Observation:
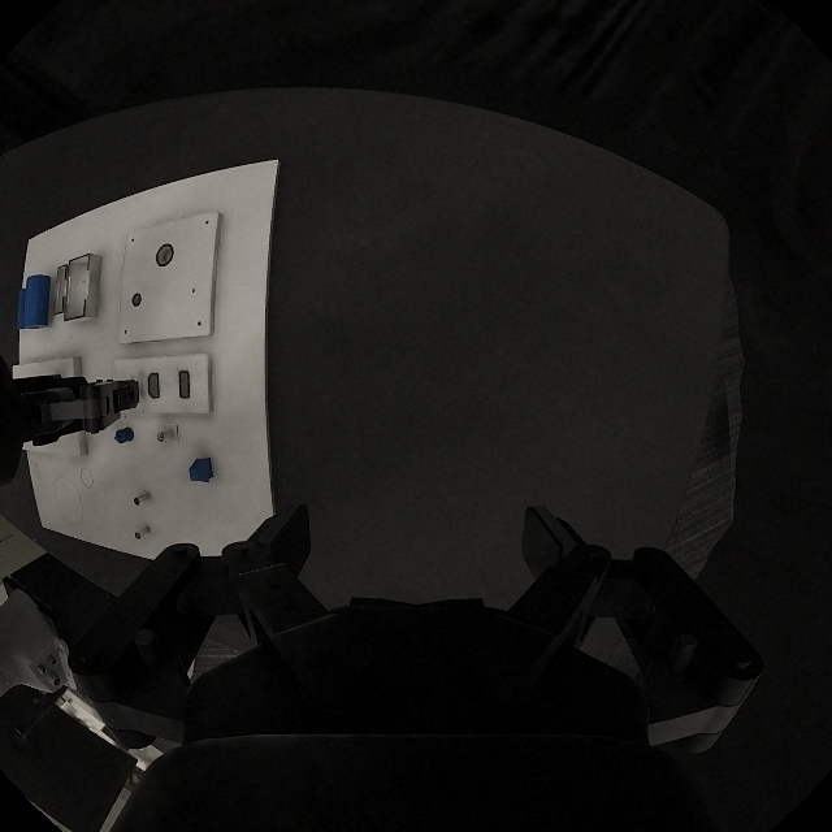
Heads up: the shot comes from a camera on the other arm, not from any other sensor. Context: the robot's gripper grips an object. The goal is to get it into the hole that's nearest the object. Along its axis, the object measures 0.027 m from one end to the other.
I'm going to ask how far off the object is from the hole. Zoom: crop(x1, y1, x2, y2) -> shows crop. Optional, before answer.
crop(80, 320, 210, 450)
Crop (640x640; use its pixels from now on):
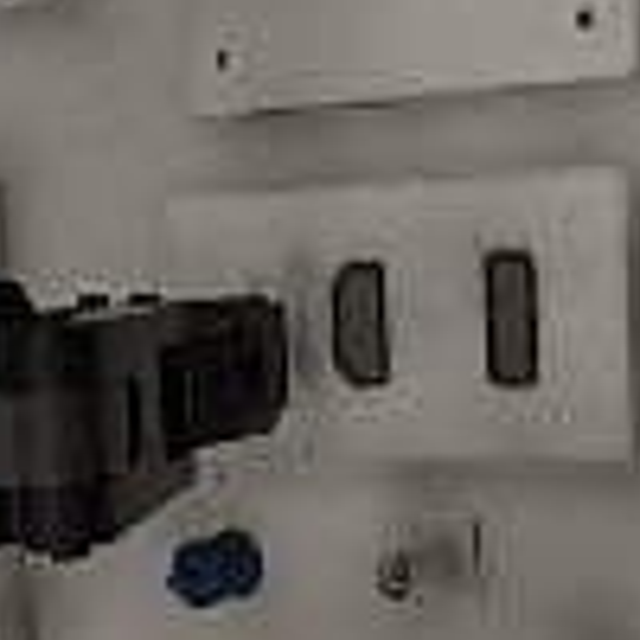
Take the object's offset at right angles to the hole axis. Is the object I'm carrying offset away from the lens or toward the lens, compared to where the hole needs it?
It's offset toward the lens.
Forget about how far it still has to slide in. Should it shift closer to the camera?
No
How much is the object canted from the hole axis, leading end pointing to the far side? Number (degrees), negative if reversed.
0
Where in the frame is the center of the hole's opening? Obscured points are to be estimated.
(358, 324)
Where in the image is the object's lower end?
(271, 354)
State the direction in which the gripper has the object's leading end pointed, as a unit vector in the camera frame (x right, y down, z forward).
[0.00, -0.16, 0.99]
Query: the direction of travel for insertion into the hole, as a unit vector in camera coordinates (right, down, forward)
[0.00, -0.14, 0.99]
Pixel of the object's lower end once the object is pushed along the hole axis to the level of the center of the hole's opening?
(379, 339)
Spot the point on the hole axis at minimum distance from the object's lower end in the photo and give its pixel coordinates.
(250, 337)
